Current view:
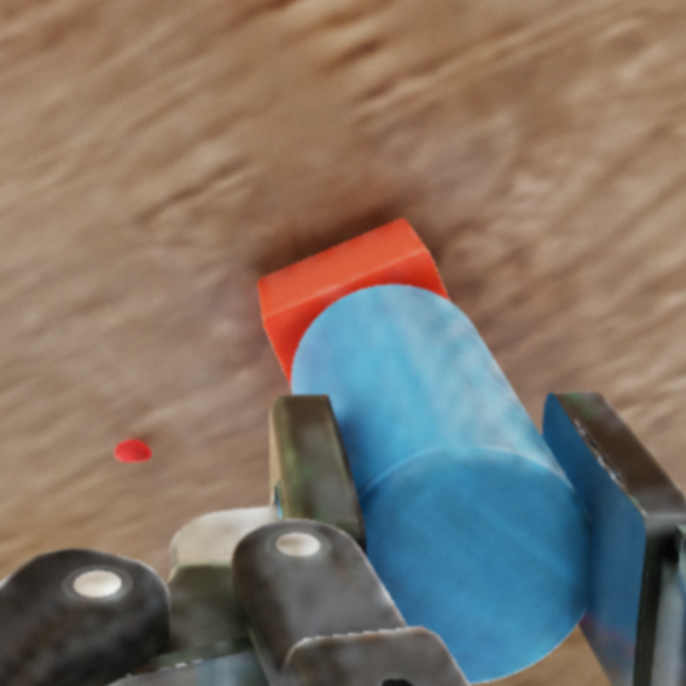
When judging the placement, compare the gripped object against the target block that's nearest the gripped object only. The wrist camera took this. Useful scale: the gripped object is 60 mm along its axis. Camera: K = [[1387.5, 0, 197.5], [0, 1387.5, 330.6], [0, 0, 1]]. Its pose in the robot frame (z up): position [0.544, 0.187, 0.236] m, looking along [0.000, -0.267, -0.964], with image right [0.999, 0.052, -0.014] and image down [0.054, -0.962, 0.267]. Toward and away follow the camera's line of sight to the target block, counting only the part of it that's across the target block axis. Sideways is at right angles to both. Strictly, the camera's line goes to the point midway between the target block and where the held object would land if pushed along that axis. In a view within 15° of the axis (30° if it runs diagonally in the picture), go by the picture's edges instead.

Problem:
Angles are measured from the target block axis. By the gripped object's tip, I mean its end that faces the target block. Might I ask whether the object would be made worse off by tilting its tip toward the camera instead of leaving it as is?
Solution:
Yes
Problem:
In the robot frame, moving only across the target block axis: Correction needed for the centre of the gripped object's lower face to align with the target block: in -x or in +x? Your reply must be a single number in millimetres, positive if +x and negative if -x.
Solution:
6.0
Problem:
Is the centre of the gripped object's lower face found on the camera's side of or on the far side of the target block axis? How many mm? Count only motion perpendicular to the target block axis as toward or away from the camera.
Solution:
15.0 mm to the camera's side
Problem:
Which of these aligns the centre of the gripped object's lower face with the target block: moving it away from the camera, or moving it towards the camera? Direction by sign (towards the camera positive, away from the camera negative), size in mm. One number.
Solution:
-15.0
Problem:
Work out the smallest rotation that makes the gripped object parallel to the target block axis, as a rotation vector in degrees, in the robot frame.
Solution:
[-4, -2, 0]
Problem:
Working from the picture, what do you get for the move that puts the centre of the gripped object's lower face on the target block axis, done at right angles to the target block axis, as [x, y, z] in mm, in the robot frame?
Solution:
[6.0, -13.8, 0.0]
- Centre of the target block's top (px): (414, 449)
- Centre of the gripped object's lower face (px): (388, 375)
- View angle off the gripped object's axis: 23 deg
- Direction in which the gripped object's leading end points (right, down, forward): [-0.01, -0.33, 0.94]
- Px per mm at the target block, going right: 6.4
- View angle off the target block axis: 22 deg
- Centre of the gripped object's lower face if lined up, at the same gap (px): (419, 463)
